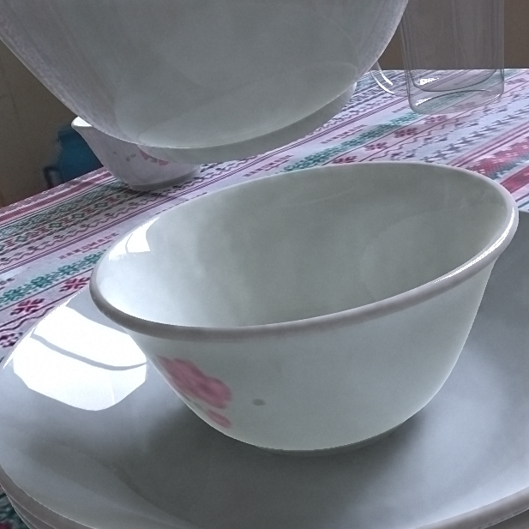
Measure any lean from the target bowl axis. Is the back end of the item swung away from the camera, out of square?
No
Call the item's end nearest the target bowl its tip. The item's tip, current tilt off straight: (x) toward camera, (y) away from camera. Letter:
y
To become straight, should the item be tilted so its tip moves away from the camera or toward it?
It should be tilted so its tip moves toward the camera.
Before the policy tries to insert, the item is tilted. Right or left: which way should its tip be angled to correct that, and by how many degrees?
Left, 2 degrees
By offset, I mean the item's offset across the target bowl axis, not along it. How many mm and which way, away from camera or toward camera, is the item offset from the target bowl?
3.6 mm toward the camera.
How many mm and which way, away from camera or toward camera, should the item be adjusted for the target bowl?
3.6 mm away from the camera.
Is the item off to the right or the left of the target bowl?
It's off to the left.
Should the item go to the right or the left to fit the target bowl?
It should go to the right.
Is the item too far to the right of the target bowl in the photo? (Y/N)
N
